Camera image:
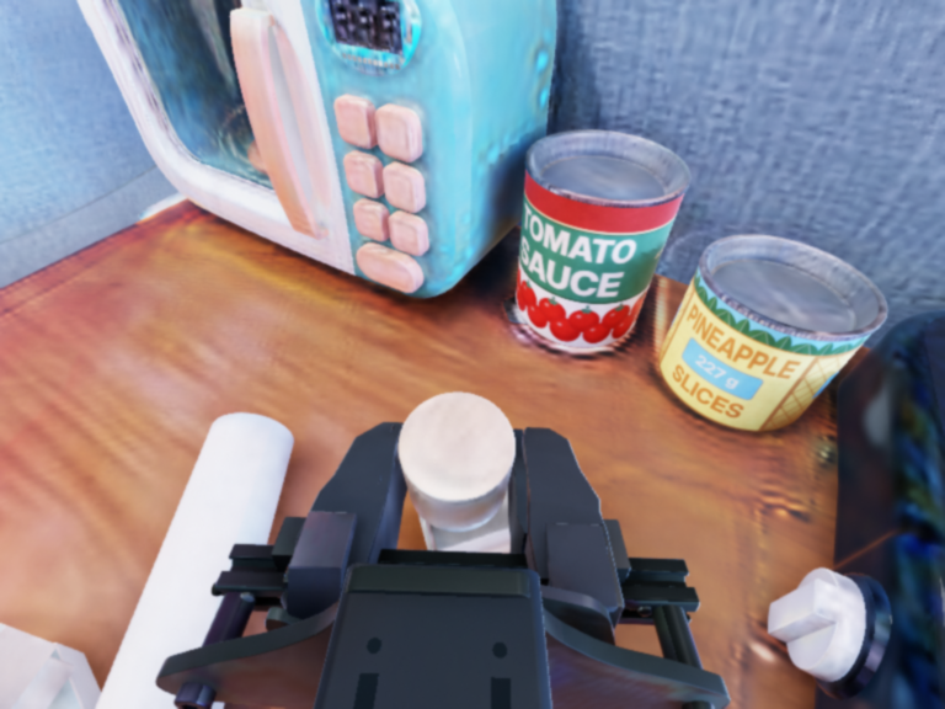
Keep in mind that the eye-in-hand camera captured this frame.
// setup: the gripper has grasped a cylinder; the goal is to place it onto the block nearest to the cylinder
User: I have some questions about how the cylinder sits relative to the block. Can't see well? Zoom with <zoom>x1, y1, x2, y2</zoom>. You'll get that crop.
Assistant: <zoom>350, 370, 600, 620</zoom>
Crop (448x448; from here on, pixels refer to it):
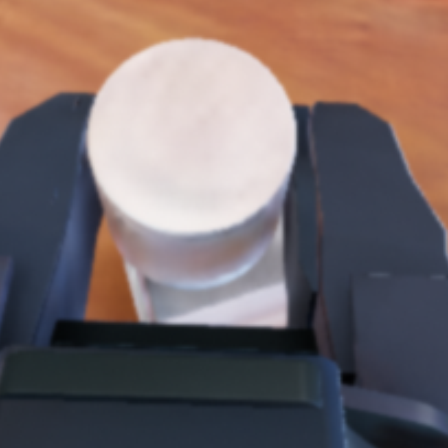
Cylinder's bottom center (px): x=193, y=199
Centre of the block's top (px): x=218, y=217
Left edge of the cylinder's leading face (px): x=105, y=198
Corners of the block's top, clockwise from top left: x=112, y=170, x=271, y=125, x=332, y=268, x=155, y=326
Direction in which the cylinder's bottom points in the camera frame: [-0.02, 0.56, 0.83]
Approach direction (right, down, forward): [-0.02, 0.68, 0.73]
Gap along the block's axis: 7.3 mm
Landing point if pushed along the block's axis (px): x=193, y=219
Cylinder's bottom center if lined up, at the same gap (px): x=219, y=197
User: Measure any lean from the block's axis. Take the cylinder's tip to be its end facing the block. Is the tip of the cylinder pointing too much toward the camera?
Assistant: No
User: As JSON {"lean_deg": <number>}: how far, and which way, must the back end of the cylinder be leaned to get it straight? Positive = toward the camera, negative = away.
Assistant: {"lean_deg": -9}
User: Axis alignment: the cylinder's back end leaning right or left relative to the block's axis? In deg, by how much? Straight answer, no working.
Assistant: 0°
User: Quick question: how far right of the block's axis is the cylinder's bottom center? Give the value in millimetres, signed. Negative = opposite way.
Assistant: -4.4
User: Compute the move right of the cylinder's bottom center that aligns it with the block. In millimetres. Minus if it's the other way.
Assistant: 4.4
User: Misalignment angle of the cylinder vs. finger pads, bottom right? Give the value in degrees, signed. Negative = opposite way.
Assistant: 0
